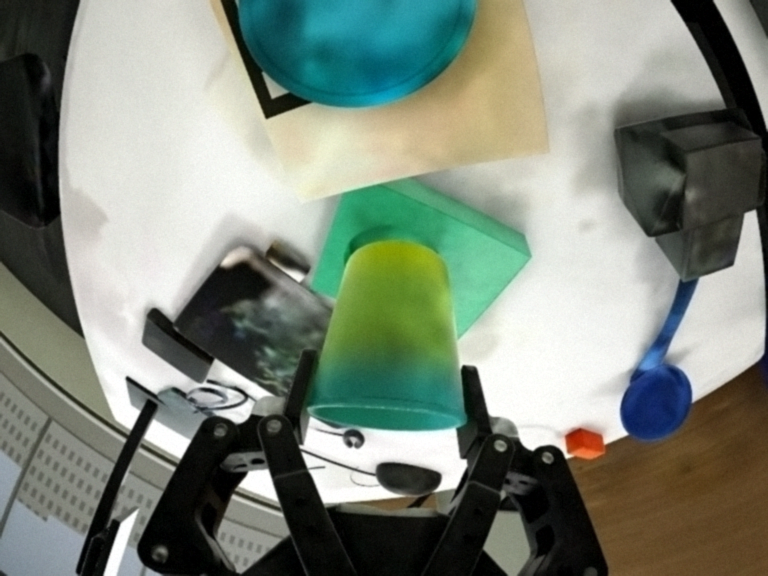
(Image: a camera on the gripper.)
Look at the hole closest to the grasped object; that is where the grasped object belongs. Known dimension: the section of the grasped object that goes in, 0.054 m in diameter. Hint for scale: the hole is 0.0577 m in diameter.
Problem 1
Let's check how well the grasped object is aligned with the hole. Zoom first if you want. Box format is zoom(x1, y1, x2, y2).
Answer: zoom(170, 100, 530, 460)
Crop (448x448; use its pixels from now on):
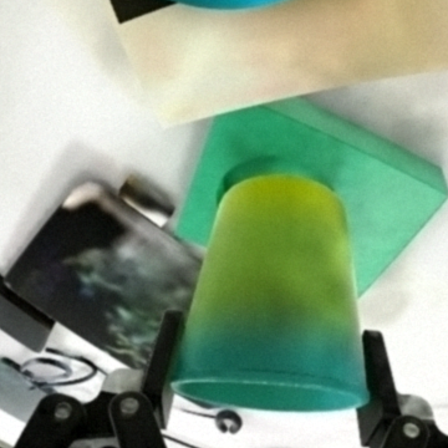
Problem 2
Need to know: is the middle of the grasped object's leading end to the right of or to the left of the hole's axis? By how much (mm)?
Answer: 3.2 mm right
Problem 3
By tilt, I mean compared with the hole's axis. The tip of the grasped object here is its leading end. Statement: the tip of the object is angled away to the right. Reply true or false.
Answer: false
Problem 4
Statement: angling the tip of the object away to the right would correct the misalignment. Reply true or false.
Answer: true
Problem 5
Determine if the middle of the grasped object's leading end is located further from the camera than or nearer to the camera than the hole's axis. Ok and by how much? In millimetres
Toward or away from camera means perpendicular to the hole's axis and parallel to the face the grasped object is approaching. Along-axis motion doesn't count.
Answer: 15.1 mm nearer
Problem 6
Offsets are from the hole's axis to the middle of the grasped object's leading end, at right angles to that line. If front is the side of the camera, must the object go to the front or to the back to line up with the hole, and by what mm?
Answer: To the back, 15.1 mm.
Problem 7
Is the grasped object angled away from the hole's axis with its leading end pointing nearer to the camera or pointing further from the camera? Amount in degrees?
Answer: 16 degrees nearer
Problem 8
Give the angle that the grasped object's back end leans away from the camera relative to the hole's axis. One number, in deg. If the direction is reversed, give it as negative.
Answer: 16
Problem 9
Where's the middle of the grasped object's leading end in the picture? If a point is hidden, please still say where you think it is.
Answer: (282, 211)
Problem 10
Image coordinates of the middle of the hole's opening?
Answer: (276, 207)
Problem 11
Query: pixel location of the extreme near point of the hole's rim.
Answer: (286, 156)
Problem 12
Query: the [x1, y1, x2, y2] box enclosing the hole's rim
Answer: [216, 154, 338, 251]
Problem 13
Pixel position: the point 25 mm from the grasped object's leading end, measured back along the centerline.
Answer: (278, 266)
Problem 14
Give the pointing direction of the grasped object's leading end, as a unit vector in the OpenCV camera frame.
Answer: [0.08, -0.85, 0.51]
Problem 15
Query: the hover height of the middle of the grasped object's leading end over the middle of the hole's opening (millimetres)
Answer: 20.3
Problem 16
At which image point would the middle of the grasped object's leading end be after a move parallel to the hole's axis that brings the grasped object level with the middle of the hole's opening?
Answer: (288, 183)
